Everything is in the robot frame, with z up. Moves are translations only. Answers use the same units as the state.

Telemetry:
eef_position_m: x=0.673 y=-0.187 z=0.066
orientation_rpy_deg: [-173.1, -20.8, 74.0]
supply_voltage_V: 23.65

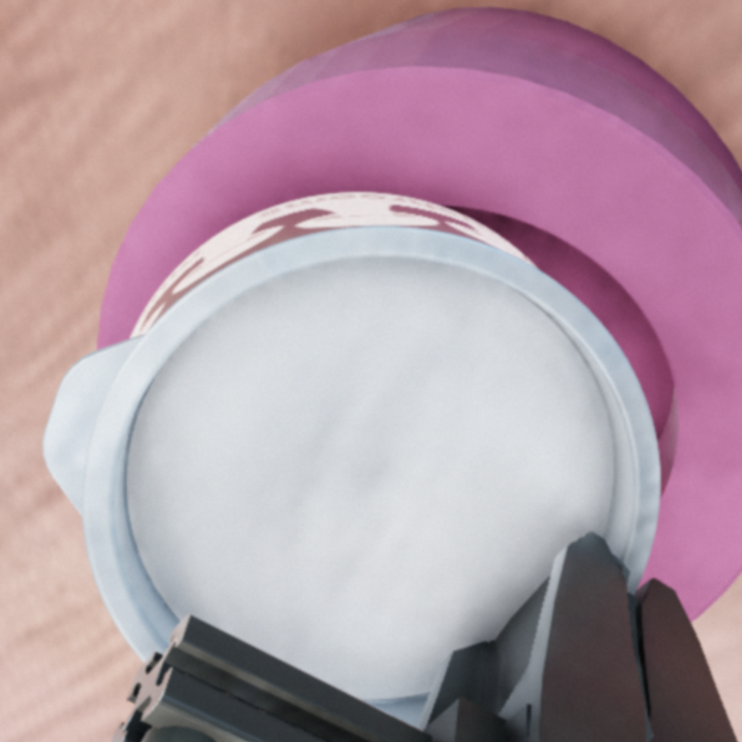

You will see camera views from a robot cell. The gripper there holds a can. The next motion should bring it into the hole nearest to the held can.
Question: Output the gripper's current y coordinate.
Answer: -0.187 m
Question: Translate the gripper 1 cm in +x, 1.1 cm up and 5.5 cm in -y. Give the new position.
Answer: x=0.683 y=-0.242 z=0.077
